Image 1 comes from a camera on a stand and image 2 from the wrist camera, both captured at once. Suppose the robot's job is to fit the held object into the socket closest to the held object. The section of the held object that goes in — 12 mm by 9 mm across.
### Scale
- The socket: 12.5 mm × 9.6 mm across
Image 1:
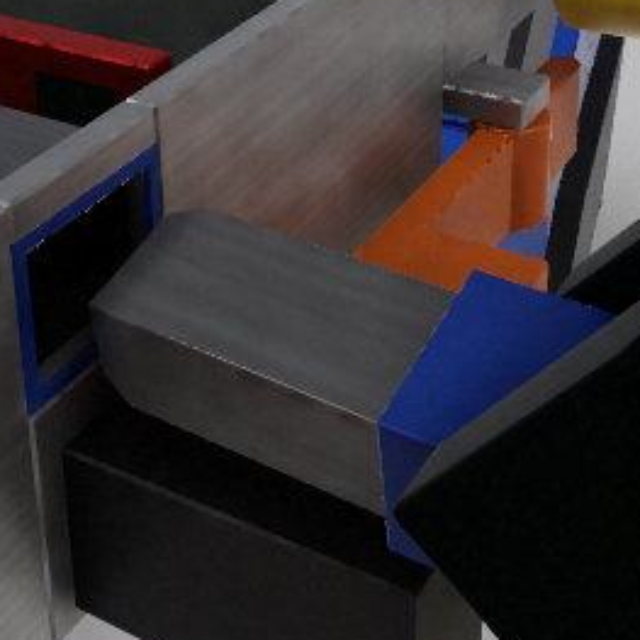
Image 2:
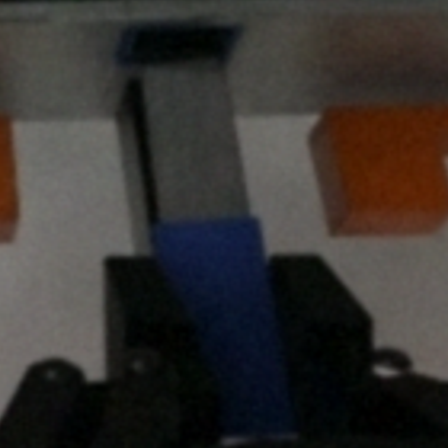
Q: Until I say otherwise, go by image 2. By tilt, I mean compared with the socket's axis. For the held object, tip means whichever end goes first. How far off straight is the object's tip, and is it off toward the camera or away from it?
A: 2°, toward the camera

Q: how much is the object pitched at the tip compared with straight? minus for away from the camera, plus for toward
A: +2°

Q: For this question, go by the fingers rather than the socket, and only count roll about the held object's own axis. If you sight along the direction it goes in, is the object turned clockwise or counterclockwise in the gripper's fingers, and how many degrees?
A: Counterclockwise, 14 degrees

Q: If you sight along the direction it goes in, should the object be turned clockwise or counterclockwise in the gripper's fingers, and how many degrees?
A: Clockwise, 14 degrees

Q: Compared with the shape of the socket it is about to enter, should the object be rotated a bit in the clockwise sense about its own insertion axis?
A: Yes

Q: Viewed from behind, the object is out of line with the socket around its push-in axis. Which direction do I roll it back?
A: Clockwise

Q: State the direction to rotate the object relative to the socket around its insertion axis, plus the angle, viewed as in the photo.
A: clockwise, 13°
